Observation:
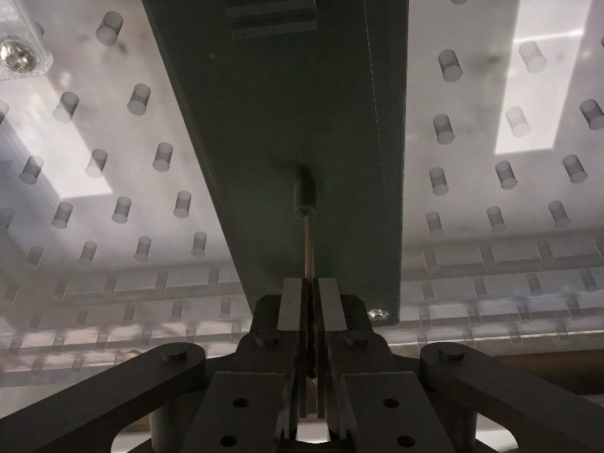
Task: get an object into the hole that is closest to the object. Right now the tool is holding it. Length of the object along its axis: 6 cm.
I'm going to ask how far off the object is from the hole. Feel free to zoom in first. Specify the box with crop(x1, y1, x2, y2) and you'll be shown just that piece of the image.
crop(240, 170, 370, 300)
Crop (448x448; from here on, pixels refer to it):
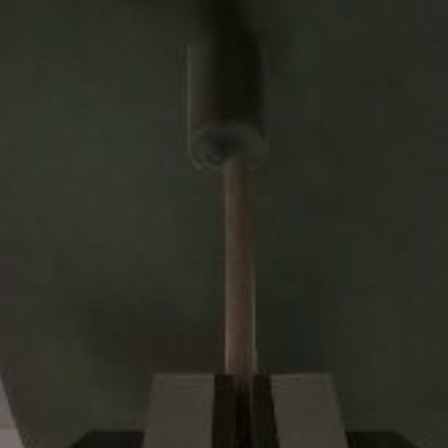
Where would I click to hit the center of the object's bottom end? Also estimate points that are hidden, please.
(237, 164)
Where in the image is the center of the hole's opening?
(227, 151)
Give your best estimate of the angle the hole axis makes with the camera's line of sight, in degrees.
47
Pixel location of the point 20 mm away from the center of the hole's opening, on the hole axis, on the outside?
(230, 310)
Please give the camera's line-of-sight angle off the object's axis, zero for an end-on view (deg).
41
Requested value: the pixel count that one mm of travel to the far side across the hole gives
6.9
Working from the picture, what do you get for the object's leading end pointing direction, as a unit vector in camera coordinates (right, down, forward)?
[0.00, -0.66, 0.75]
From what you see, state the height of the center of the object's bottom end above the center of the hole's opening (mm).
6.9
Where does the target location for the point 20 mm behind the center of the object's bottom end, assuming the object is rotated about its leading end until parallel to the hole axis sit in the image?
(241, 333)
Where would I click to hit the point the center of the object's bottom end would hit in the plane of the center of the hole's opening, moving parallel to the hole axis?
(236, 111)
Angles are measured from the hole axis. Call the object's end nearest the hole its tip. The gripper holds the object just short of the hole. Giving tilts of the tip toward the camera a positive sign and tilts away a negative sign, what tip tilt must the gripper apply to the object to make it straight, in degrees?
+7°
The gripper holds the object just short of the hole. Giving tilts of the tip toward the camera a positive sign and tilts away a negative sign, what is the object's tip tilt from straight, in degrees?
-7°
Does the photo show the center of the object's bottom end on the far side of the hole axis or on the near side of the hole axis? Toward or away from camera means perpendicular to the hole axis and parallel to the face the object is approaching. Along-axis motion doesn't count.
near side
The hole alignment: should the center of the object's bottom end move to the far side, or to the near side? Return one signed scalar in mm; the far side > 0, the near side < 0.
5.5
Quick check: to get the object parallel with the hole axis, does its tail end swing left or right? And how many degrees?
0°
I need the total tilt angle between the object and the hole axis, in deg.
7
